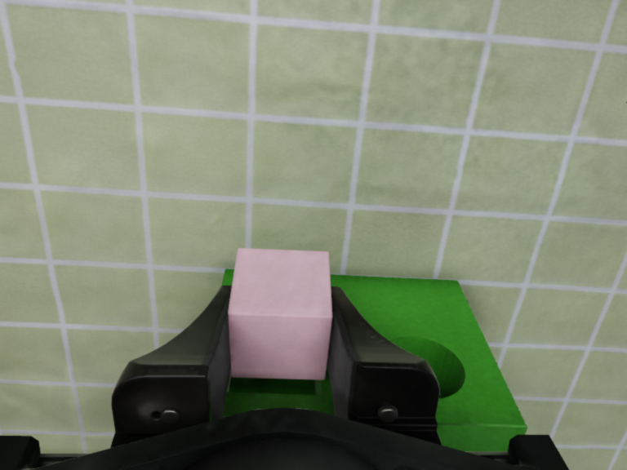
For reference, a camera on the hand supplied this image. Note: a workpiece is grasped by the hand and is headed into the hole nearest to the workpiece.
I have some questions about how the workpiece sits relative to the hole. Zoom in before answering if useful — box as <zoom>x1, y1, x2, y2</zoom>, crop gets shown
<zoom>190, 250, 390, 450</zoom>
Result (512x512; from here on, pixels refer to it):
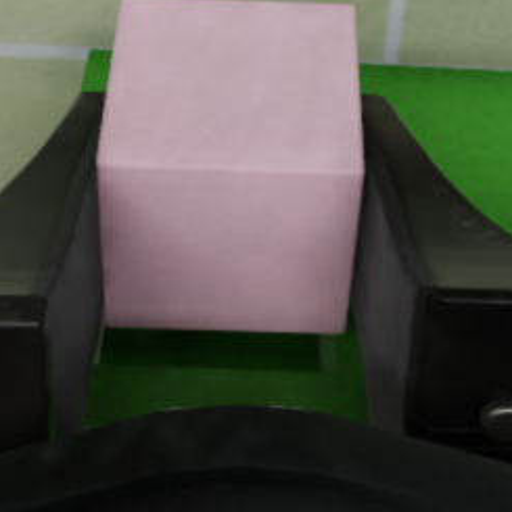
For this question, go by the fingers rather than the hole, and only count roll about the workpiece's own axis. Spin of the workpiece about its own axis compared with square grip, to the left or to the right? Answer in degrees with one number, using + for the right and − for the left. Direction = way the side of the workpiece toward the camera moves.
-1
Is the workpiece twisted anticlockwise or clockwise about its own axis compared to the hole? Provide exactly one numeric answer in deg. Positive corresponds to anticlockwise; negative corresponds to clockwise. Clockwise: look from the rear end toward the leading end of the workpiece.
0
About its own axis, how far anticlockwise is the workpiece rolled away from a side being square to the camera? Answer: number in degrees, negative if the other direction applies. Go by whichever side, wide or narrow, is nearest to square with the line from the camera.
0
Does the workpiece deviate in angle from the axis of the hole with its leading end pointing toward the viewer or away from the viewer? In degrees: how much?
9° away
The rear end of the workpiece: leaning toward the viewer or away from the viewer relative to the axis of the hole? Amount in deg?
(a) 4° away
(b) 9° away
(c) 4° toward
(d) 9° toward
d
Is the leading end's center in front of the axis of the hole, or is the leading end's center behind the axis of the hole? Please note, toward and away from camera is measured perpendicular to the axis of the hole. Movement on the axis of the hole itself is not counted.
behind
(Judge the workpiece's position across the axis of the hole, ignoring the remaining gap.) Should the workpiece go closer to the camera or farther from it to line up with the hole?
Closer
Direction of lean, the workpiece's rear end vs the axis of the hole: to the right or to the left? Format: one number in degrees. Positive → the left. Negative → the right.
+1
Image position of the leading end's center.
(229,240)
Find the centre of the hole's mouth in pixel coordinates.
(215,281)
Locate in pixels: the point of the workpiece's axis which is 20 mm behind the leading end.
(232,150)
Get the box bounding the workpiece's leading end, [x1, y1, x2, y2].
[103, 155, 345, 336]
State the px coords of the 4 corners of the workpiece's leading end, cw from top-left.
(126,155), (338,162), (345,336), (103,330)
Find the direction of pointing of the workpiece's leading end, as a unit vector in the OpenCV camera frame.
[-0.06, 0.79, 0.61]
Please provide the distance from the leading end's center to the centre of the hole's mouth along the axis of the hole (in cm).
0.49
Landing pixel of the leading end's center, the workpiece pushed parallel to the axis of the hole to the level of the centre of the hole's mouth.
(227,264)
